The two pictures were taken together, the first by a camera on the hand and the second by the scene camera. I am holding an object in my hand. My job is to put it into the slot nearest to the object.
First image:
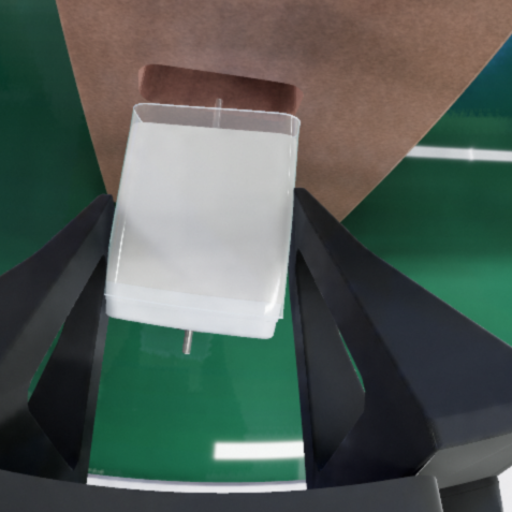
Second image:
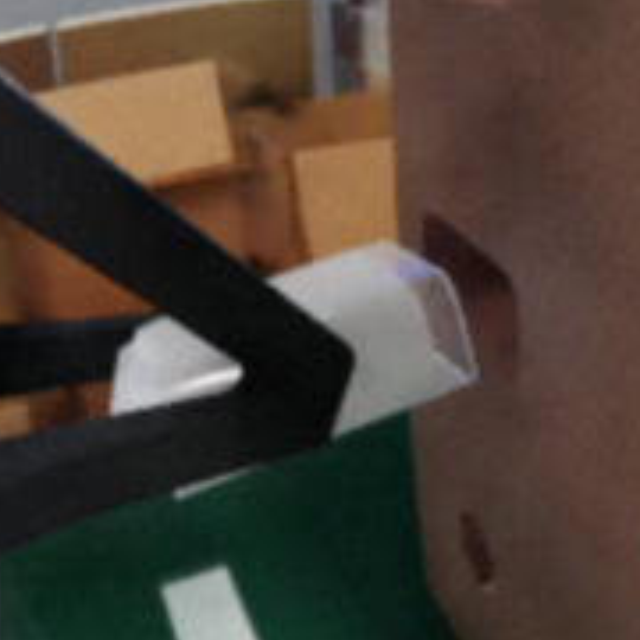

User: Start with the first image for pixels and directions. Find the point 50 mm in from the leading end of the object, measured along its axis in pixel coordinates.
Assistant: [193, 296]

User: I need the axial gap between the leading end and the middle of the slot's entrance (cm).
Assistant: 0.15 cm

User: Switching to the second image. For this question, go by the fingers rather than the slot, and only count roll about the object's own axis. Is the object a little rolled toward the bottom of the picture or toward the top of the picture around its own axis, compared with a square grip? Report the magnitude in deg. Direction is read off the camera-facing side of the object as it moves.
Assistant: up, 7°

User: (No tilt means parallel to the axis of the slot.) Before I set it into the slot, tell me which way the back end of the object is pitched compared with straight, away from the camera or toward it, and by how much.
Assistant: Away from the camera by 3°

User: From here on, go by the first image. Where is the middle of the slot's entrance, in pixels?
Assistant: [219, 94]

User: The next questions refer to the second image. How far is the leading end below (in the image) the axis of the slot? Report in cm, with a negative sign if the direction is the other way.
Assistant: +0.01

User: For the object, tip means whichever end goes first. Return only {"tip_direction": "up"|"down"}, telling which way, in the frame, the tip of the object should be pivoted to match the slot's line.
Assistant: {"tip_direction": "down"}

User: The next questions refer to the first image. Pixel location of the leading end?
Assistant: [219, 99]

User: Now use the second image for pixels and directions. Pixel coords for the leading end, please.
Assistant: [457, 292]

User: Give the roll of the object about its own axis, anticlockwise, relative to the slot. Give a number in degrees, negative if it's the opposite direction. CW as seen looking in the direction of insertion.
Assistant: +10

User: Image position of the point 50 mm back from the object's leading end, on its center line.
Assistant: [171, 397]

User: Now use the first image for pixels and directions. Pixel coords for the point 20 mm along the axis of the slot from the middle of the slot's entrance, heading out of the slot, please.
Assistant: [210, 163]

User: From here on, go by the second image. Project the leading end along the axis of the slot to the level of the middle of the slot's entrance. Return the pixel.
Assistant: [465, 290]

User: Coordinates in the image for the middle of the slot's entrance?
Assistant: [465, 290]

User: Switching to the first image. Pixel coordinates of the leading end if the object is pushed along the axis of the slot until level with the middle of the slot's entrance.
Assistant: [220, 94]
